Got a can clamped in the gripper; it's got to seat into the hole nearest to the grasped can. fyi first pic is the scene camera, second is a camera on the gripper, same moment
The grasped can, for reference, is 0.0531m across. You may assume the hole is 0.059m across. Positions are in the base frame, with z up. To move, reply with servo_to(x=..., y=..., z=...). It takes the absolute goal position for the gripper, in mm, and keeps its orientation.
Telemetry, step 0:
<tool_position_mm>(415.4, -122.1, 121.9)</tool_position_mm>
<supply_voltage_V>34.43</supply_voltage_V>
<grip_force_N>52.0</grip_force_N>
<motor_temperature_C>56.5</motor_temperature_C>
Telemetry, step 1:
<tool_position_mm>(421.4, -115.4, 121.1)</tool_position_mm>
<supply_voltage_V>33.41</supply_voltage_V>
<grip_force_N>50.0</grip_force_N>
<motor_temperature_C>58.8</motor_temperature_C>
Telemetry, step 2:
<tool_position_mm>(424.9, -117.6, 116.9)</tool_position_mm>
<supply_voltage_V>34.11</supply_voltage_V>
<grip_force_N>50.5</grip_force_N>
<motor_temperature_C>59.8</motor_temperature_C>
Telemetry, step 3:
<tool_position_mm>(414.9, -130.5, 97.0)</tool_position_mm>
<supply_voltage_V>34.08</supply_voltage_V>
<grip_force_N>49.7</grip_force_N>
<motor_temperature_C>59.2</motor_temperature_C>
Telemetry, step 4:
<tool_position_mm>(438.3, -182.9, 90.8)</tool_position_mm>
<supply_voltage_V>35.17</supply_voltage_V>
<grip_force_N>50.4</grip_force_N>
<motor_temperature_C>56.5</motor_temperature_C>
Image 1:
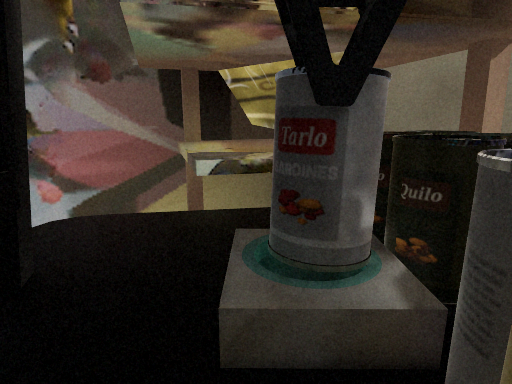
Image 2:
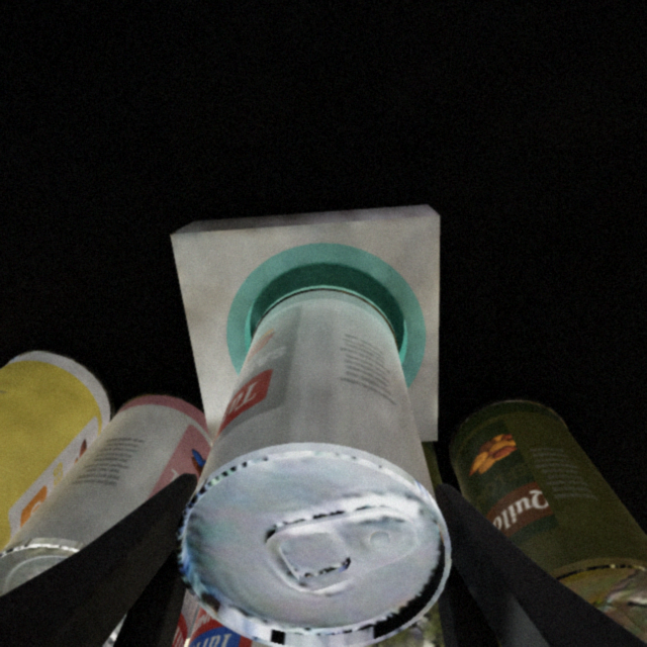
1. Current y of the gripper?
-182.9 mm
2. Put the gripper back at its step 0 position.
servo_to(x=415.4, y=-122.1, z=121.9)
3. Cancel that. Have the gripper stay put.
servo_to(x=438.3, y=-182.9, z=90.8)
